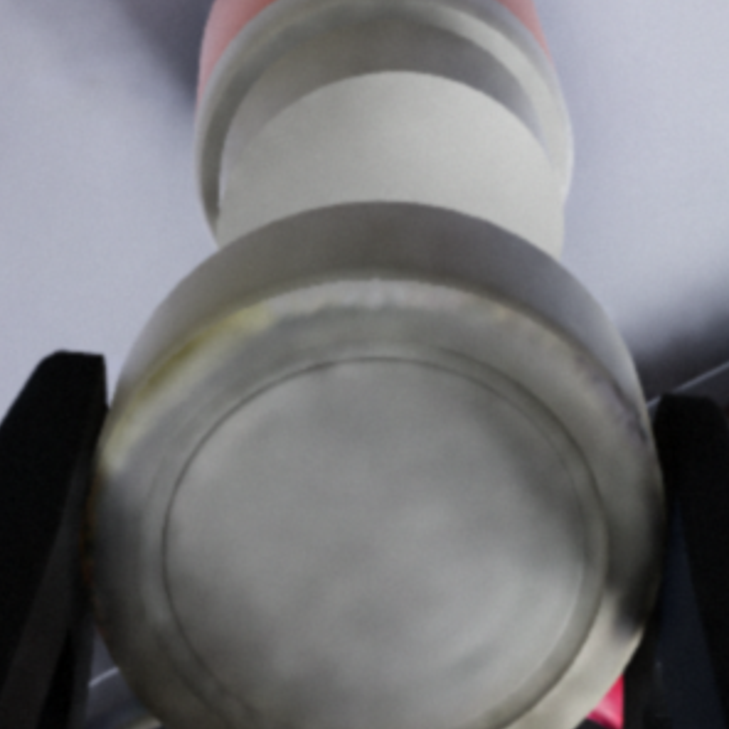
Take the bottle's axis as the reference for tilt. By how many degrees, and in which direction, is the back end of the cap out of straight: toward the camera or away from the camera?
6°, toward the camera
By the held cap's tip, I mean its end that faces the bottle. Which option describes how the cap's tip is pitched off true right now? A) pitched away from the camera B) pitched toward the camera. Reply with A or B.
A
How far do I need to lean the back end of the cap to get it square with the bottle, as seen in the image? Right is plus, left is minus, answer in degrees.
3°
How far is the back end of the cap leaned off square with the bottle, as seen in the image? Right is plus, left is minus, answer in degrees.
-3°
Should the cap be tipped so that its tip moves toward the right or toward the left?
Its tip should move toward the left.
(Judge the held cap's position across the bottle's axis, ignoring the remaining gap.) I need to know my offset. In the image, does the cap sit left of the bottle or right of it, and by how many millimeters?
Left of it, 1.9 mm
